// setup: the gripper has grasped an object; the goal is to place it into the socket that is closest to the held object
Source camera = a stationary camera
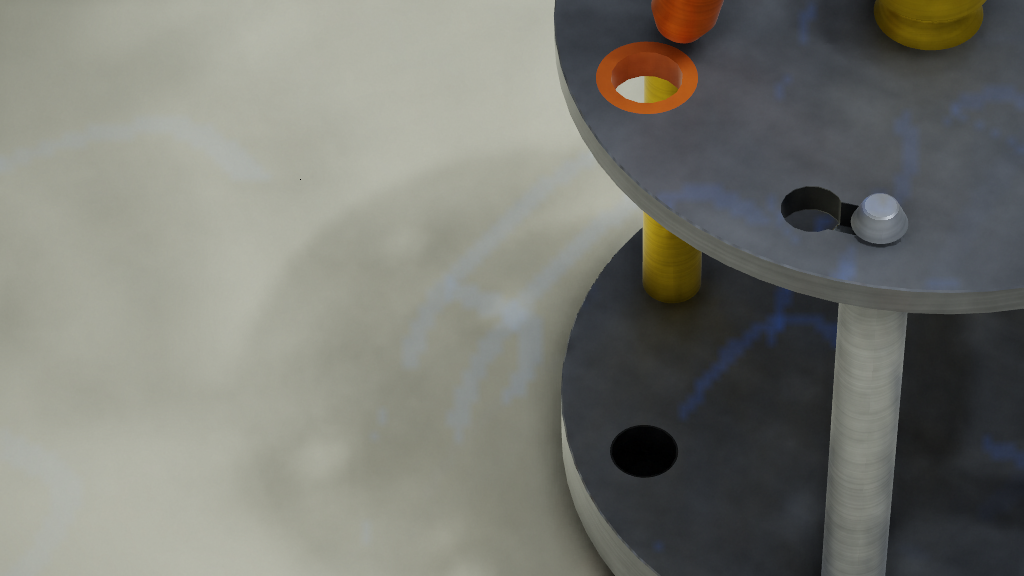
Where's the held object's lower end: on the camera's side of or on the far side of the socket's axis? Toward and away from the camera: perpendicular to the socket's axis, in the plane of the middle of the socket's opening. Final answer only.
far side

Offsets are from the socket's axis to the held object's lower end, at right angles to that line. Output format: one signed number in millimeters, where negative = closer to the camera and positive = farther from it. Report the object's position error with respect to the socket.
8.6

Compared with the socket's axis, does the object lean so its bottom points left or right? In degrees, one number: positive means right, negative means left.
-13

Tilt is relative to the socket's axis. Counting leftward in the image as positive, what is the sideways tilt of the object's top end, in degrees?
-13°

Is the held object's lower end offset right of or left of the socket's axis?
right

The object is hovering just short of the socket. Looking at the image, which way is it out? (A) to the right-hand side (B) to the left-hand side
A
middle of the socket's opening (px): (647, 77)
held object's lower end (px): (679, 25)
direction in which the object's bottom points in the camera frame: [-0.20, 0.62, 0.76]
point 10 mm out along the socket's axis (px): (647, 37)
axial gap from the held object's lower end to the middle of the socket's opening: 4.5 mm
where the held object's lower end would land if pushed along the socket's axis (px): (678, 43)
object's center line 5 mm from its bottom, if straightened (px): (679, 5)
